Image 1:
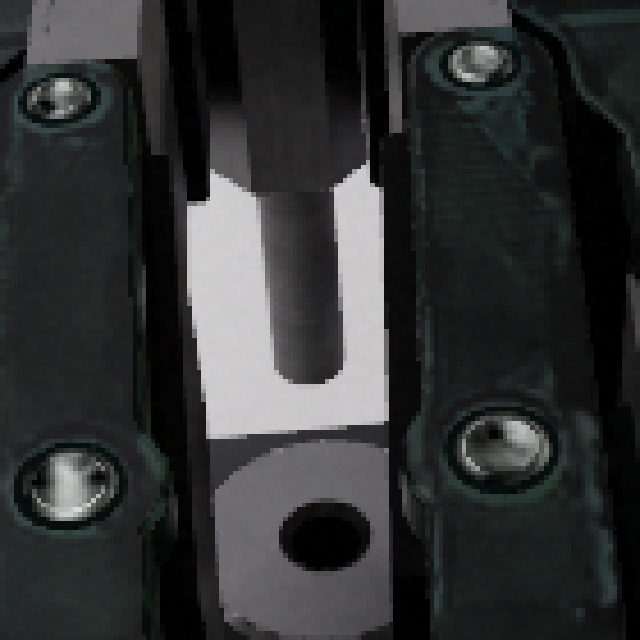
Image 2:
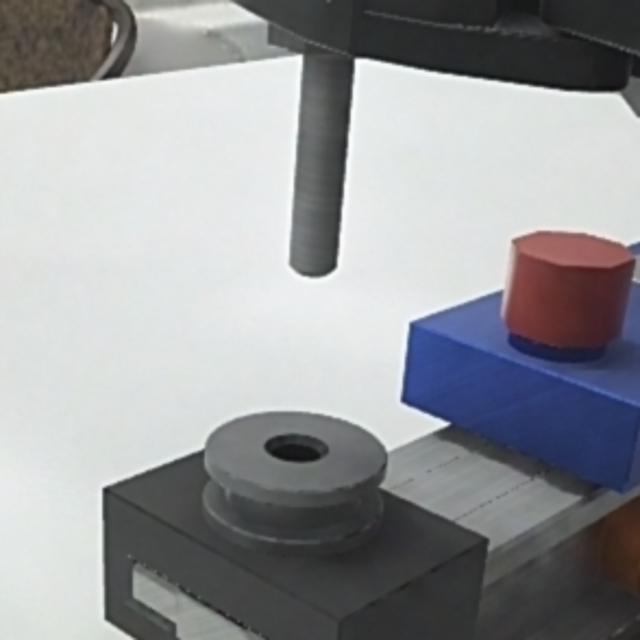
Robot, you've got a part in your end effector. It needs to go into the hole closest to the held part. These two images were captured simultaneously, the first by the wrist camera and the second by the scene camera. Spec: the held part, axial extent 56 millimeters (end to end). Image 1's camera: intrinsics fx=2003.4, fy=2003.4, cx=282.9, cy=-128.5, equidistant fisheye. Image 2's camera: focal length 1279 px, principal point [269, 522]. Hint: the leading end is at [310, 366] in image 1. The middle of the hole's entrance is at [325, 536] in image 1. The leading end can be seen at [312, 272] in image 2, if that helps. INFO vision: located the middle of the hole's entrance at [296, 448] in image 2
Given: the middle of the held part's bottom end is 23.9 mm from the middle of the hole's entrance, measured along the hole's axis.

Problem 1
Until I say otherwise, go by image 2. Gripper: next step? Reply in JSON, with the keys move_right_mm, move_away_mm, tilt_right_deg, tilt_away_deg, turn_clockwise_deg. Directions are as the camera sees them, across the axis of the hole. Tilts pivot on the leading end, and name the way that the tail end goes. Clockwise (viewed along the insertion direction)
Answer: {"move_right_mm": -0.4, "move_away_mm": 0.3, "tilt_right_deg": 0, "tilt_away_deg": 0, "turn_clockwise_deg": 0}
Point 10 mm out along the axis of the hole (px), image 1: [318, 467]
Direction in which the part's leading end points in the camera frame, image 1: [0.07, 0.83, 0.55]
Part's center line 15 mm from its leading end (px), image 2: [322, 147]
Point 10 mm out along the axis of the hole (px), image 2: [301, 377]
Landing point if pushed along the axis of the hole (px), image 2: [299, 449]
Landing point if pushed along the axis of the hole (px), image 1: [326, 540]
